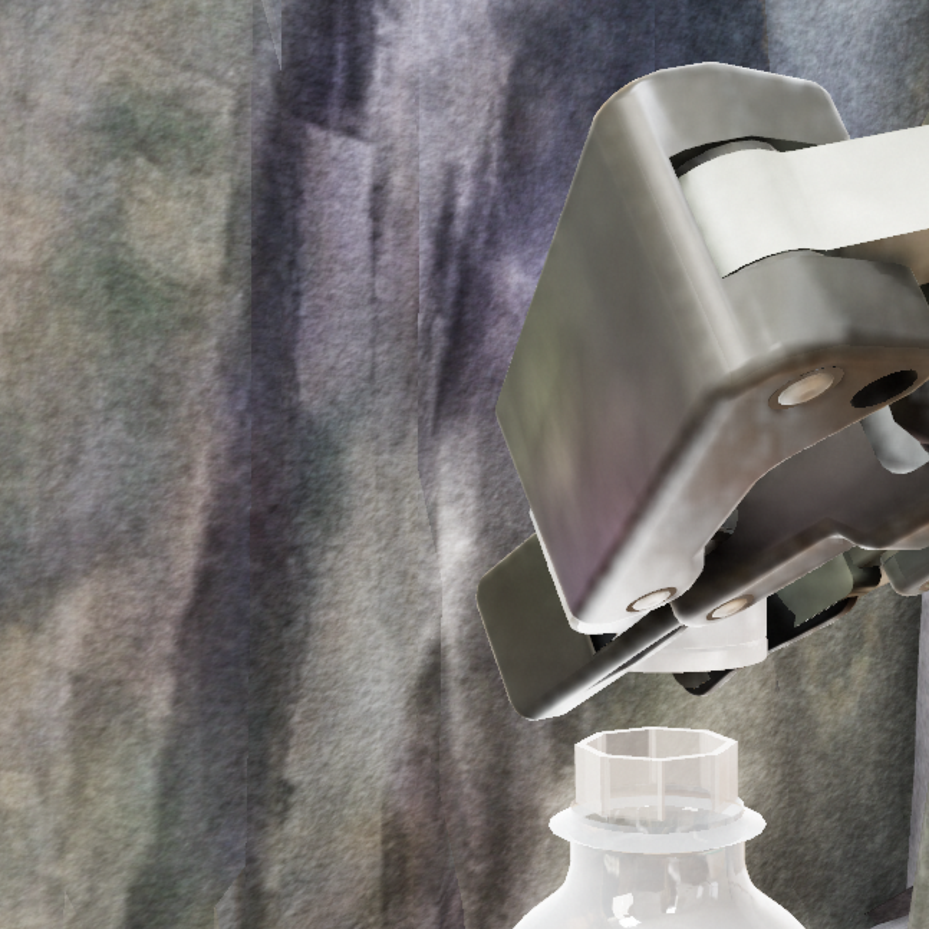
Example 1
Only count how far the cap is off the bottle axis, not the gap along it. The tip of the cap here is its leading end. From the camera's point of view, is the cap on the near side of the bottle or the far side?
The near side.

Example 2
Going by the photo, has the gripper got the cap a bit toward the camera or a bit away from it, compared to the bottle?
A bit toward the camera, 4 mm.

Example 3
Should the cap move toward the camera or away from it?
away

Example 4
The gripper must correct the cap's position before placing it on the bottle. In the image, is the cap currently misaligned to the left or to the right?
To the right
